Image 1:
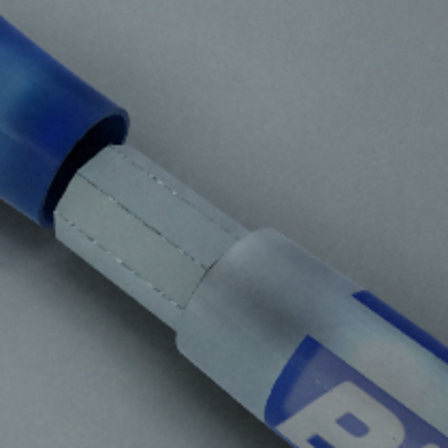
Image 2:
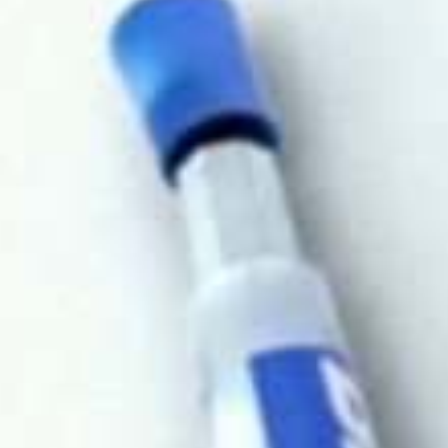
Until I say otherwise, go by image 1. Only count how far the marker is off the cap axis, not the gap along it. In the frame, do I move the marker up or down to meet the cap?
up
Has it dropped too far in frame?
Yes
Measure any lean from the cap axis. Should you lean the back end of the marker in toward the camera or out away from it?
away
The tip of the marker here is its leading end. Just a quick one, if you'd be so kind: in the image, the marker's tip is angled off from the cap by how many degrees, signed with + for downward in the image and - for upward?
-2°
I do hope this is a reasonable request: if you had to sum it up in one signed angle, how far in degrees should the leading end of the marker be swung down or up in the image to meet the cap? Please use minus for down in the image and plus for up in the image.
-2°
